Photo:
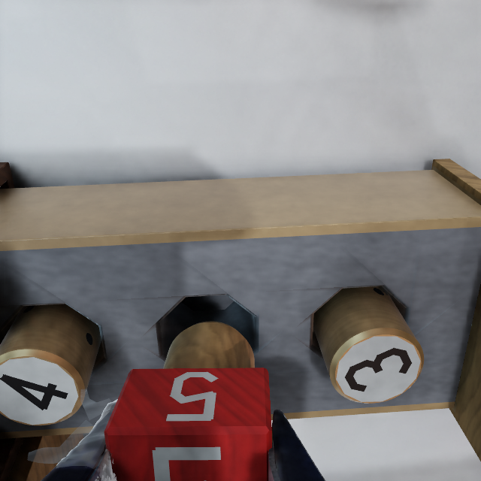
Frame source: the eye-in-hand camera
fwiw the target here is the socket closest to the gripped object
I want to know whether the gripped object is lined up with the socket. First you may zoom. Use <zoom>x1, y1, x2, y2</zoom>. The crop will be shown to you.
<zoom>70, 191, 360, 481</zoom>
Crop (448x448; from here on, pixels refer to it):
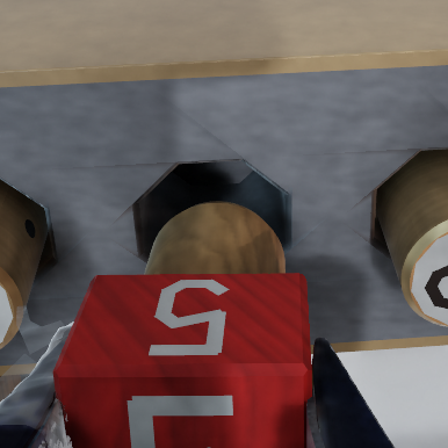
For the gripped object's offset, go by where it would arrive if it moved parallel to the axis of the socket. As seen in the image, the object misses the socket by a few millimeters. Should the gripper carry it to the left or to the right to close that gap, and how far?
To the left, 0.9 mm
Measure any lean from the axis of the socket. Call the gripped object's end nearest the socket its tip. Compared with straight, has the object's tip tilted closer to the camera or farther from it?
Farther from the camera.
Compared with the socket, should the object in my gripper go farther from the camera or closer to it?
It should go closer to the camera.
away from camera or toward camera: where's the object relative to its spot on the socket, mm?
away from camera, 2.4 mm
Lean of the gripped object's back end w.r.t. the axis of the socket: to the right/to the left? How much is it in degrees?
5° left
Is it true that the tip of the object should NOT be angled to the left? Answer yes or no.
no
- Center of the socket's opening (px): (214, 227)
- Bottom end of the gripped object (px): (219, 252)
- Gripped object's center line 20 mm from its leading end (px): (209, 318)
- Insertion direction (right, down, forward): [-0.07, -0.44, 0.90]
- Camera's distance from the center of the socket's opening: 14.7 cm
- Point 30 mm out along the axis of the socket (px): (215, 348)
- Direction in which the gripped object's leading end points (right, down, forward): [0.02, -0.30, 0.95]
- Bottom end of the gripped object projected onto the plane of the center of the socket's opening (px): (219, 237)
